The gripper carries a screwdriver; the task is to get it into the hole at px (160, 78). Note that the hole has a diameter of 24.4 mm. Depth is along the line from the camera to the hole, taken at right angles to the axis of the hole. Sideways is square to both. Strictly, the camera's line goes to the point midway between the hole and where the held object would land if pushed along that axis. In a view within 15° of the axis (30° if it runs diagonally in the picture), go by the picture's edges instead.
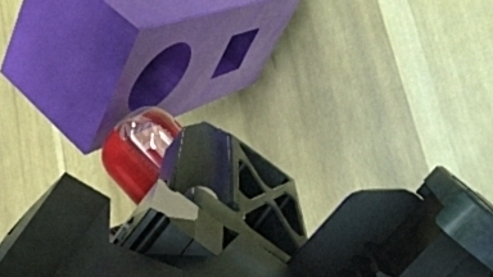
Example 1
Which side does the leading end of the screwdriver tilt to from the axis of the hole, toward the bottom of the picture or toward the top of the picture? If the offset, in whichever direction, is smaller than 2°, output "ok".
Up
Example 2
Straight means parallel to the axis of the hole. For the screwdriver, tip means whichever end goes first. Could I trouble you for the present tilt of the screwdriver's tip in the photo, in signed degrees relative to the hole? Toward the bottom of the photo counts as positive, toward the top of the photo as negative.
-3.0°
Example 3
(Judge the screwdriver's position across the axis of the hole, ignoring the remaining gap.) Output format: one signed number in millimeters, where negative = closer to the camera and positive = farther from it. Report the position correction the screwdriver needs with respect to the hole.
4.8
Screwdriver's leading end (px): (125, 129)
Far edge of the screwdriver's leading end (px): (136, 137)
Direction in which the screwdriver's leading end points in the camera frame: [-0.68, -0.60, 0.43]
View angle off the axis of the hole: 65.8°
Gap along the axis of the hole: 4.3 mm
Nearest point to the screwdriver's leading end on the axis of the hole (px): (171, 87)
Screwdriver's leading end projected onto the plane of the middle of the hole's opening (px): (114, 119)
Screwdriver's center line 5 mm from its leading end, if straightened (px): (138, 141)
